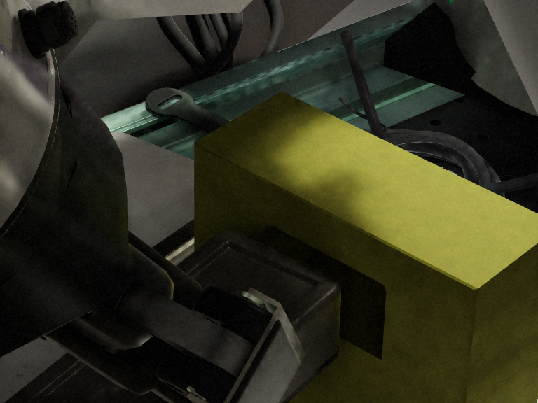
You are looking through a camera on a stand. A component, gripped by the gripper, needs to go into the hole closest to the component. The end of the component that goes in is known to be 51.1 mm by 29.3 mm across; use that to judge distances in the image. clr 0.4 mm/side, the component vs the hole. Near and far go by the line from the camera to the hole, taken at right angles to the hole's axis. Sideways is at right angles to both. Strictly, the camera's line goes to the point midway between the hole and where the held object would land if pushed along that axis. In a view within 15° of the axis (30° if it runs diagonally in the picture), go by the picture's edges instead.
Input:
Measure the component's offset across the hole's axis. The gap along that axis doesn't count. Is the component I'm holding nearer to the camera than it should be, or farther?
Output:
It's farther than it should be.
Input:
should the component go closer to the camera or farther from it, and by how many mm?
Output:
closer to the camera, 10 mm
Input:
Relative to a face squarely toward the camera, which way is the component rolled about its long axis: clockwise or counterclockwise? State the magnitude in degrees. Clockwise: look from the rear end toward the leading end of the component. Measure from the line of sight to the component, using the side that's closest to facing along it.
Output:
36° counterclockwise
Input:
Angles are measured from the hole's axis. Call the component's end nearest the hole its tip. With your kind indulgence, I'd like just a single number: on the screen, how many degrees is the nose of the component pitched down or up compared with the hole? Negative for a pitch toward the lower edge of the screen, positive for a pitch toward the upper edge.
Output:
+5°
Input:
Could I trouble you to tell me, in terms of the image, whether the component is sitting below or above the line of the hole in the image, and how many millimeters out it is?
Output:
Above, 8 mm
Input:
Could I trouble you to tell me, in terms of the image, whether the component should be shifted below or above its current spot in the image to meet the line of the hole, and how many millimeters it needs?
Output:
Below, 8 mm
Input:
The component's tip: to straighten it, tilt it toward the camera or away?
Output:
Toward, by 2°.
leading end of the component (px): (285, 285)
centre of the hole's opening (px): (321, 290)
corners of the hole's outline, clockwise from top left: (263, 220), (387, 286), (381, 360), (261, 293)
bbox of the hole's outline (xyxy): [261, 220, 387, 360]
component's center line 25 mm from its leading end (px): (239, 324)
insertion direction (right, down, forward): [0.66, -0.42, 0.62]
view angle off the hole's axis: 52°
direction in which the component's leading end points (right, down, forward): [0.59, -0.48, 0.65]
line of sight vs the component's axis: 51°
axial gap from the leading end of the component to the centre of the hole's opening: 4 mm
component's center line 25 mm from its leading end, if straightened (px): (234, 320)
